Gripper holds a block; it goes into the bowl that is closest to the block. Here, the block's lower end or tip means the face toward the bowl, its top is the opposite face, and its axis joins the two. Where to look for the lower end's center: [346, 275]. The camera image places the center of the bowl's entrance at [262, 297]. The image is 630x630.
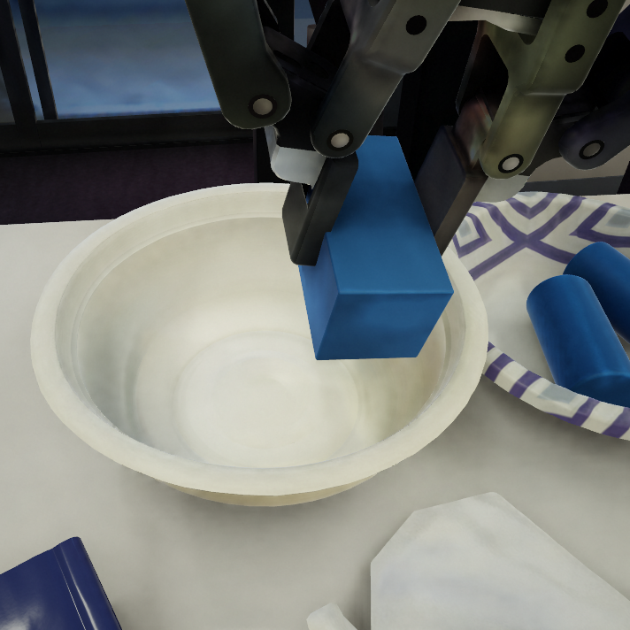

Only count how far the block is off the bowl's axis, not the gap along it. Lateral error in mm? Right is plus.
27 mm

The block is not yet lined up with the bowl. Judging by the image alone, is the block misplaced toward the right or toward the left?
Toward the right

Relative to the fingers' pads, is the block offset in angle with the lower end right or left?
Right

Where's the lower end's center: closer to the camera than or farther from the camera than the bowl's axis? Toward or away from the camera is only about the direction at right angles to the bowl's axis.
Closer

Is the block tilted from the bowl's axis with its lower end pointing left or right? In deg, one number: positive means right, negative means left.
-8

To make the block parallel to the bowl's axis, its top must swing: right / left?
Left

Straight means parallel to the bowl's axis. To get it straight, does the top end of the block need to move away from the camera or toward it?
Away

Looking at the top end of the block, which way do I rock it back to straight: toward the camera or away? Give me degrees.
Away from the camera, 10°
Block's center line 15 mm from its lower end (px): [358, 242]
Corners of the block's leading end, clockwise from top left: [286, 205], [372, 207], [417, 358], [315, 361]
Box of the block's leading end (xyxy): [286, 205, 417, 361]
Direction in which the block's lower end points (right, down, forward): [-0.16, 0.62, 0.77]
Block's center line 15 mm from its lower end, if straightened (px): [350, 235]
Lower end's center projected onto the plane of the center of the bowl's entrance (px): [340, 336]
